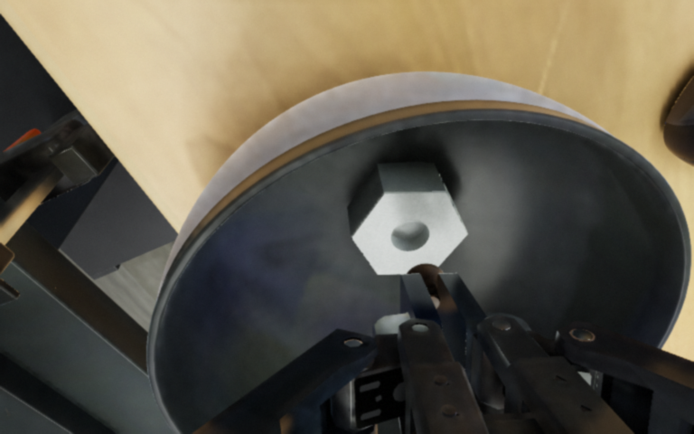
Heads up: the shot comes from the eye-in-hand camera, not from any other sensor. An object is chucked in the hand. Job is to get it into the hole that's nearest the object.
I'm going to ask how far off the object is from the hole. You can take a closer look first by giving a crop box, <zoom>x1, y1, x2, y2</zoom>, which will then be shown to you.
<zoom>360, 190, 470, 300</zoom>
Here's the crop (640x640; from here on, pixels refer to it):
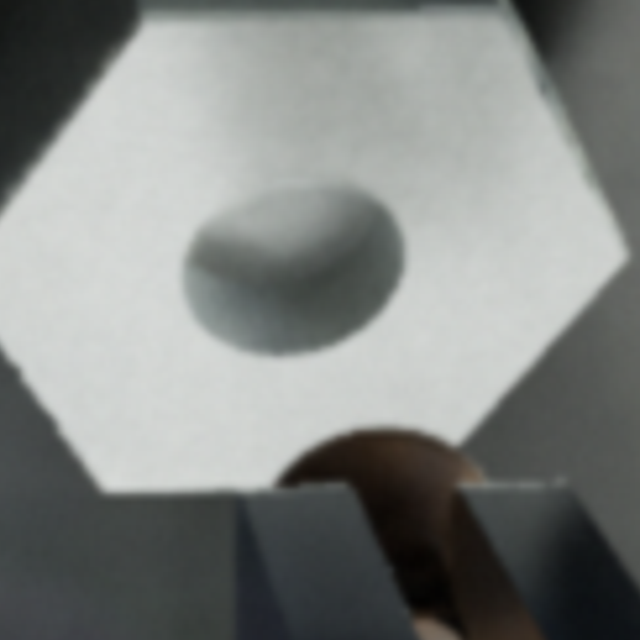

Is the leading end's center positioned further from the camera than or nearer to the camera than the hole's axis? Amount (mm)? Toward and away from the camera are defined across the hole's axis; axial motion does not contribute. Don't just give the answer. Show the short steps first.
Leading end at (373,519), hole at (293,268)
Gap along the axis ≈ 22.5 mm
Pushed straight in, it lands at (310,304)
Its miss has a component of 39.1 px further from the camera
Scale that way ≈ 10.87 px/mm
Offset = 39.1 / 10.87 = 3.6 mm
Answer: Further, 3.6 mm

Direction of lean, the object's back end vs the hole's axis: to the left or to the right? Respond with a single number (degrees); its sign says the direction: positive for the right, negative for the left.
-1

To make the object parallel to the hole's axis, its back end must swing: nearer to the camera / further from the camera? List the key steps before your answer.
If it were straight, the object would be seen about 45° from end-on
It's seen about 39° from end-on
Its back end leans 45 - 39 = 6° nearer to the camera, so its leading end points further from the camera
Answer: Further

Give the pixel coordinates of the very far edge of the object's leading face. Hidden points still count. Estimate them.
(399,606)

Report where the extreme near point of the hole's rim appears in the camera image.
(268,182)

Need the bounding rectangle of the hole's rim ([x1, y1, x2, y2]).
[181, 176, 405, 356]

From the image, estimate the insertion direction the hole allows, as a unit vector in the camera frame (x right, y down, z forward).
[-0.07, -0.57, 0.82]

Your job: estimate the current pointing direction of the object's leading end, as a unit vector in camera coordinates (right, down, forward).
[-0.02, -0.50, 0.87]

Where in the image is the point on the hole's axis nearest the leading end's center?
(355,482)

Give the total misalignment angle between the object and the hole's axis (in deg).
6°
